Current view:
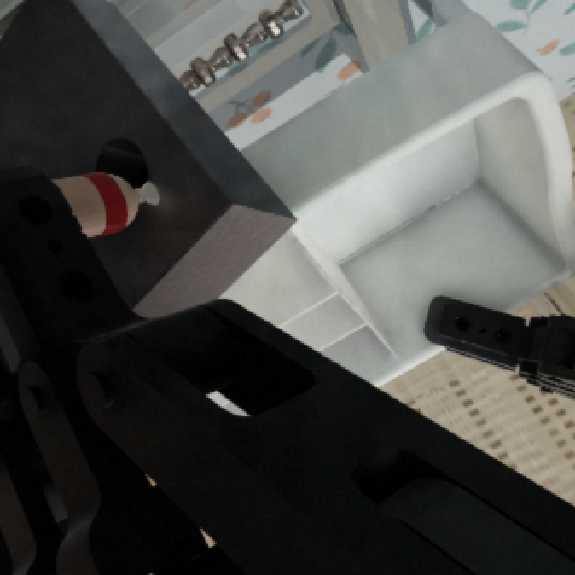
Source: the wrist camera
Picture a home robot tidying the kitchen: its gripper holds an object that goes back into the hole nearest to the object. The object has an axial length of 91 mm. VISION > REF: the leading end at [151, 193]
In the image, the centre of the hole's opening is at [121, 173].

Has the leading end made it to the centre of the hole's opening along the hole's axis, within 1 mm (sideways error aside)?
Yes
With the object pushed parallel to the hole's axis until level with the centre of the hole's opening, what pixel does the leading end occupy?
[154, 193]
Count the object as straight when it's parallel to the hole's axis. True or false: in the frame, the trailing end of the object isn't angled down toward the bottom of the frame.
False
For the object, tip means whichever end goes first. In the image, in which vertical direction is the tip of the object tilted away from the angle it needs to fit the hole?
Up
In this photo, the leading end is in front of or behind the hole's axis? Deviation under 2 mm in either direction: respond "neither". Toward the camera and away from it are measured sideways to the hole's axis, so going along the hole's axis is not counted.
In front
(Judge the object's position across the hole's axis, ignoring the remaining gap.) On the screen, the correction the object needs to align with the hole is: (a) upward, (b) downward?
(a) upward
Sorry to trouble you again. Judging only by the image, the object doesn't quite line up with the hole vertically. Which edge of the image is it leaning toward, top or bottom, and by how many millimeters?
Bottom, 2.9 mm
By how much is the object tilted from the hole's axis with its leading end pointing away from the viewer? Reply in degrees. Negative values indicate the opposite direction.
-9
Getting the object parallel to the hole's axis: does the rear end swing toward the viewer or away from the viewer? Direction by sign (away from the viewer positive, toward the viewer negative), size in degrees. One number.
-9
